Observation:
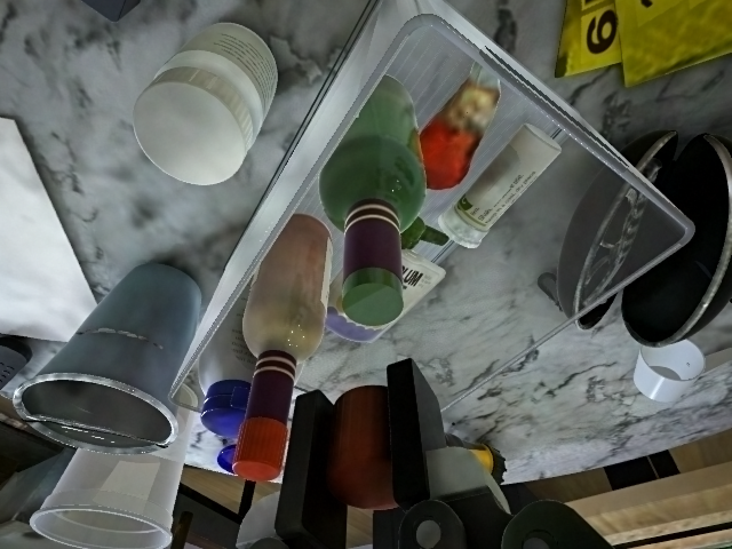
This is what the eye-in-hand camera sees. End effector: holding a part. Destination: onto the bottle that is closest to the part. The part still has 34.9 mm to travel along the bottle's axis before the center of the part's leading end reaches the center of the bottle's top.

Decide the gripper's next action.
Tilt the part's back end 8 degrees further from the camera, pivoting on its leading end. Move the part 8 mm nearer to the camera. Then guide it straight on.
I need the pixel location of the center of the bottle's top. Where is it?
(372, 305)
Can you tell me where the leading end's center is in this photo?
(374, 412)
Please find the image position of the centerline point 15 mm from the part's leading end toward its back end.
(373, 460)
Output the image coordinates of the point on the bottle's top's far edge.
(372, 326)
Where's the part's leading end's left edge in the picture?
(332, 412)
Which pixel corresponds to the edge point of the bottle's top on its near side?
(372, 282)
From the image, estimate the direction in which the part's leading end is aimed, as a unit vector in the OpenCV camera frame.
[0.02, -0.55, 0.83]
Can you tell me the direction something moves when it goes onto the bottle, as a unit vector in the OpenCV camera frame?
[0.01, -0.66, 0.75]
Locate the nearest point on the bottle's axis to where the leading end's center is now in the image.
(373, 397)
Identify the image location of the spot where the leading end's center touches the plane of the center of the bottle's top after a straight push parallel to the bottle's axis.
(373, 321)
